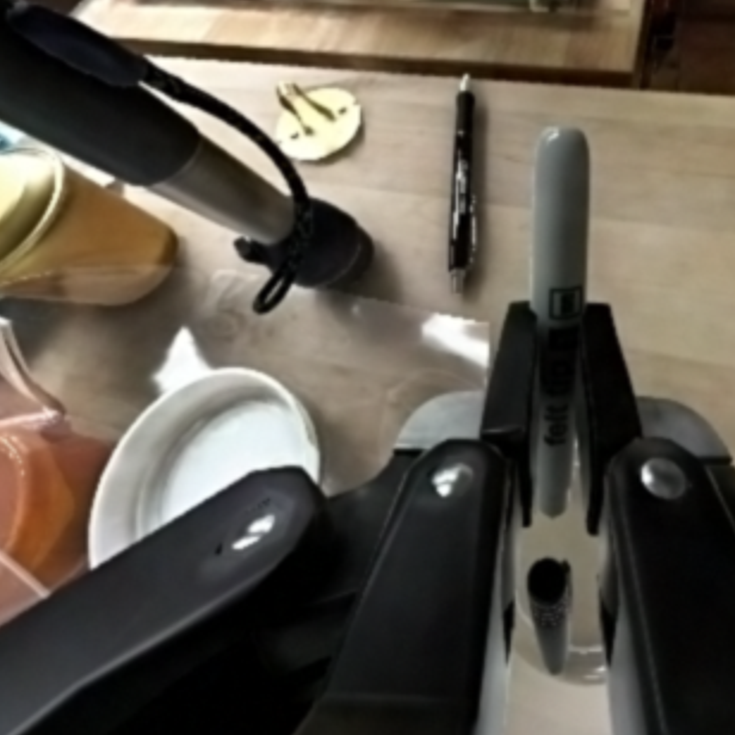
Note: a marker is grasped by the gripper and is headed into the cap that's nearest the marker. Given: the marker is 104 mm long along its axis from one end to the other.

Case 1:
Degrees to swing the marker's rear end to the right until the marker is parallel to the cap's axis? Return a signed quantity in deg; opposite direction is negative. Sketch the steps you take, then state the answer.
Leading end at (552, 516)
50 mm back along its center line: (556, 374)
If it were straight, that would be at (539, 376)
The difference has a component of 16.6 px to the right
At about 4.34 px/mm, that's 16.6 / 4.34 = 3.8 mm
Its rear end leans asin(3.8 / 50) = 4° that way, so its leading end points to the left
Answer: -4

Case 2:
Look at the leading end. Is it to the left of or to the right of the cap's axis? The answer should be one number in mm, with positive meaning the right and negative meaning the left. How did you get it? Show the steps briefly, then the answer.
Leading end at (552, 516), cap at (546, 579)
Gap along the axis ≈ 26.6 mm
Pushed straight in, it lands at (556, 571)
Its miss has a component of 10.9 px to the right
Scale that way ≈ 3.25 px/mm
Offset = 10.9 / 3.25 = 3.4 mm
Answer: +3.4

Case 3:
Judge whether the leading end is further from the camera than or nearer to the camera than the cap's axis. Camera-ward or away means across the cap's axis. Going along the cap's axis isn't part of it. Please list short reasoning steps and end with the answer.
Leading end at (552, 516), cap at (546, 579)
Gap along the axis ≈ 26.6 mm
Pushed straight in, it lands at (556, 571)
Its miss has a component of 5.7 px further from the camera
Scale that way ≈ 3.81 px/mm
Offset = 5.7 / 3.81 = 1.5 mm
Answer: Further

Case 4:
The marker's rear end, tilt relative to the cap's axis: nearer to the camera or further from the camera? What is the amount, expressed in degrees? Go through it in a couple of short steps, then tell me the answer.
Leading end at (552, 516)
50 mm back along its center line: (556, 374)
If it were straight, that would be at (539, 376)
The difference has a component of 0.8 px further from the camera
At about 2.98 px/mm, that's 0.8 / 2.98 = 0.3 mm
Its rear end leans asin(0.3 / 50) = 0° that way
Answer: 0 degrees

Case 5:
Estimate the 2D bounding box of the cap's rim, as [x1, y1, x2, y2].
[529, 559, 564, 601]

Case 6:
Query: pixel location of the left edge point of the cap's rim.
(528, 582)

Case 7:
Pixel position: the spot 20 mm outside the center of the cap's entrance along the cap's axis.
(542, 538)

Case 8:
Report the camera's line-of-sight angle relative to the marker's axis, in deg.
33 degrees

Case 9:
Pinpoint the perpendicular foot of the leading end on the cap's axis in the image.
(540, 524)

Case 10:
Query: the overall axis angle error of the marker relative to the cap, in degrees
4 degrees
